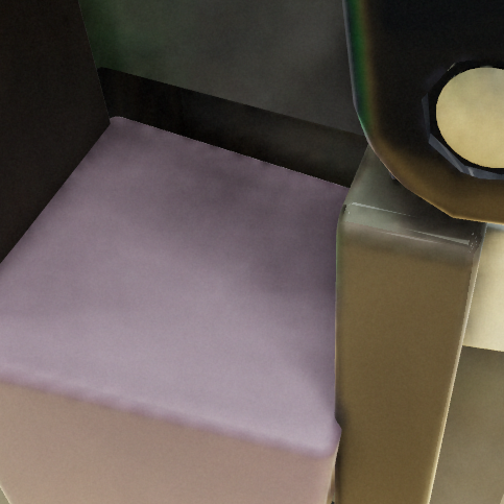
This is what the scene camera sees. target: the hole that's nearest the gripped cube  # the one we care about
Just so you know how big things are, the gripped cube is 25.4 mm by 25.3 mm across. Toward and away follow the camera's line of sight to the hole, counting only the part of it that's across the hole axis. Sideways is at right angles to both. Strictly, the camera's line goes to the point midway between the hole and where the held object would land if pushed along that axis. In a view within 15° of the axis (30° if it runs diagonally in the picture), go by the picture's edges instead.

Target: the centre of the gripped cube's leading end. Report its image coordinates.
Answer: (264, 256)
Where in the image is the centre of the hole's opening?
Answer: (274, 249)
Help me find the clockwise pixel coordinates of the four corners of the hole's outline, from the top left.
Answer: (89, 63), (448, 158), (407, 383), (138, 320)
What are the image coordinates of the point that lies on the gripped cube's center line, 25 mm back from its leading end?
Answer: (152, 486)
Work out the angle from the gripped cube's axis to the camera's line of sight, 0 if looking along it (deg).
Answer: 51 degrees
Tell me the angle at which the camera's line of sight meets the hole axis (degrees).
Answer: 44 degrees
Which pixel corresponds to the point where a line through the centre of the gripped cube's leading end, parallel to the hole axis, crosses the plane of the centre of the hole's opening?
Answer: (270, 245)
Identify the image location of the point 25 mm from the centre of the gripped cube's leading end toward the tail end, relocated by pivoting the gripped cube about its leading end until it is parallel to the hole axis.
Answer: (142, 465)
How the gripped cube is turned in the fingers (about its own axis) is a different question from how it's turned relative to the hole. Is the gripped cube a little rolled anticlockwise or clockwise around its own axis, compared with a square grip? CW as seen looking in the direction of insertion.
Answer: Clockwise
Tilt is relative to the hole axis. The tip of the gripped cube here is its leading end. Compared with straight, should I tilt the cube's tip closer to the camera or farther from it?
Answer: Farther from the camera.
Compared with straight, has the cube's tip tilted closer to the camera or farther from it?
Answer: Closer to the camera.
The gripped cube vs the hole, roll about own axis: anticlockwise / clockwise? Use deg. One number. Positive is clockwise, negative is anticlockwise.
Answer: 5
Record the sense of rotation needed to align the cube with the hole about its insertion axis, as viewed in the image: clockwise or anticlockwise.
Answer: anticlockwise
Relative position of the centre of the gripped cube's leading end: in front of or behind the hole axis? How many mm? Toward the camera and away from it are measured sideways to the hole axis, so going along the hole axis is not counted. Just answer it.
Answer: 0 mm
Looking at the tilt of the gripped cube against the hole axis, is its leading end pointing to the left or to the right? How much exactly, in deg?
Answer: Left, 3 degrees
